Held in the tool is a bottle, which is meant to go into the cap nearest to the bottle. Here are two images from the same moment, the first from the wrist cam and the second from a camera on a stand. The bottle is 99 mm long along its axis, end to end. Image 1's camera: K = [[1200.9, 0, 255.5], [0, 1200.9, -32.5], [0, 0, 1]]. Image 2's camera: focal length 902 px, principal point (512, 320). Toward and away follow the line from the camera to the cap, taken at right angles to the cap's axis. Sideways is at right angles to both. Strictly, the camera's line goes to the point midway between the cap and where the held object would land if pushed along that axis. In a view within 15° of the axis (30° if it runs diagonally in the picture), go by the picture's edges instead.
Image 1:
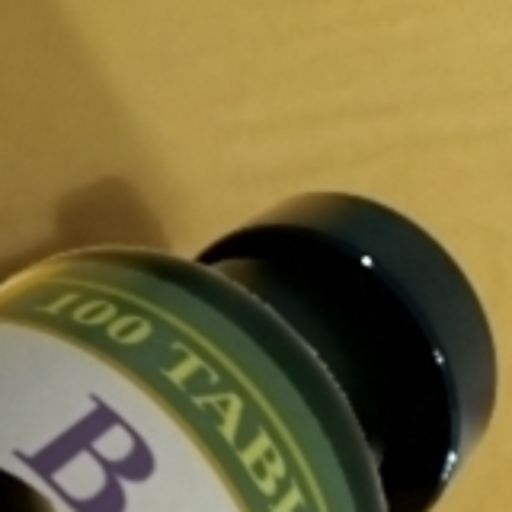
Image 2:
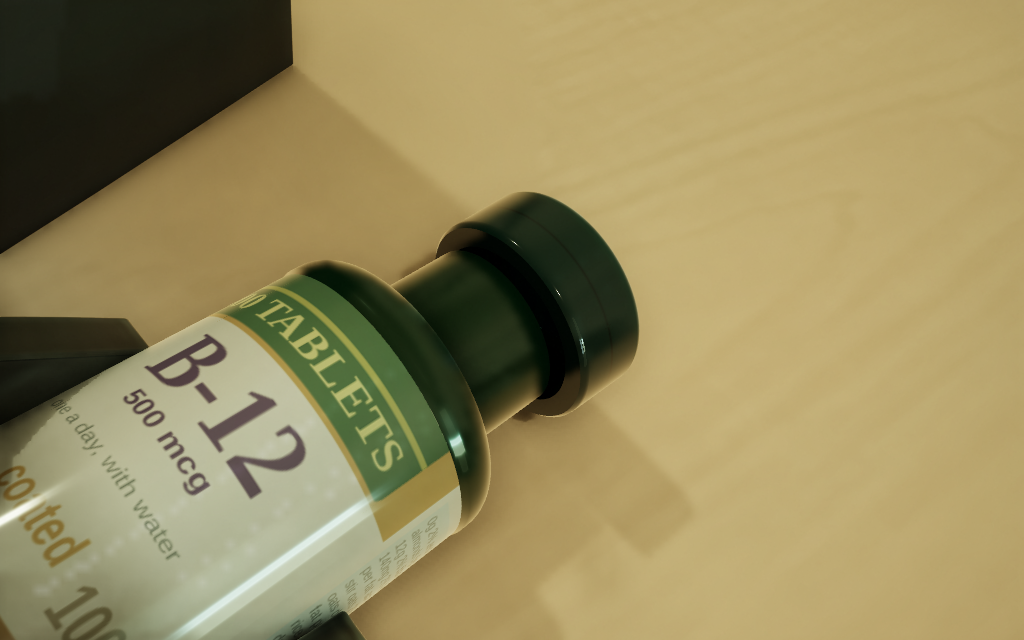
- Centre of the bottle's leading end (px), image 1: (269, 384)
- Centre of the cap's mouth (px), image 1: (296, 390)
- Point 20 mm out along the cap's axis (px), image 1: (206, 474)
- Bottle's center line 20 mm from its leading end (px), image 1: (178, 469)
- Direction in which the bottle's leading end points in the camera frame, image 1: [0.48, -0.13, 0.87]
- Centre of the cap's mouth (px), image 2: (503, 324)
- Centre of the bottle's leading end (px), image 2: (488, 327)
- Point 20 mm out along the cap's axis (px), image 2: (415, 381)
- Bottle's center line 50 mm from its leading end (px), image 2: (248, 482)
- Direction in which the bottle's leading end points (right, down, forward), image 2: [0.72, -0.47, 0.51]
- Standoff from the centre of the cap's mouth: 1.1 mm
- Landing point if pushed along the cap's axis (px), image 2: (493, 324)
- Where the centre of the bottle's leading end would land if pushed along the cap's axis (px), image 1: (273, 380)

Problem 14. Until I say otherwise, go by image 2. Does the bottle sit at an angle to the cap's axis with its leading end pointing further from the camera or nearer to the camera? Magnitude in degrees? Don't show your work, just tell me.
Further, 1°

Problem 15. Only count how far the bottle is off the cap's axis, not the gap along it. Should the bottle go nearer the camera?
Yes

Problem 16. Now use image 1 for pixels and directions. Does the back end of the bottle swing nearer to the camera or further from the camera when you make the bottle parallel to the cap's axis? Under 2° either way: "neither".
neither
